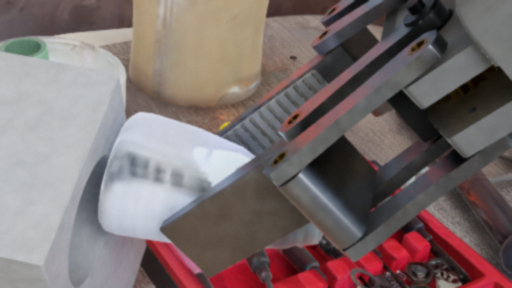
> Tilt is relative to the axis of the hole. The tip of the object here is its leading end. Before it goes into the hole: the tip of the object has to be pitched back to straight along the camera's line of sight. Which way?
Away from the lens
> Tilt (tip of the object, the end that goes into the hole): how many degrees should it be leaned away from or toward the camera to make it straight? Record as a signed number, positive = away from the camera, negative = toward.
2°
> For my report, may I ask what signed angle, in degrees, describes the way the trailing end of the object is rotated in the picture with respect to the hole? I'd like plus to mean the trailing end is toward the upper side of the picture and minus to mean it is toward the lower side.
-4°
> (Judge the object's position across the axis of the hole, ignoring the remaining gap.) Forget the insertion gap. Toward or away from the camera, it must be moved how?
Toward the camera
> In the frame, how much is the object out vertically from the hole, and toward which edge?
18.1 mm, toward the top edge
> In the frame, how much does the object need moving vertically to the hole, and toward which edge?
18.1 mm, toward the bottom edge
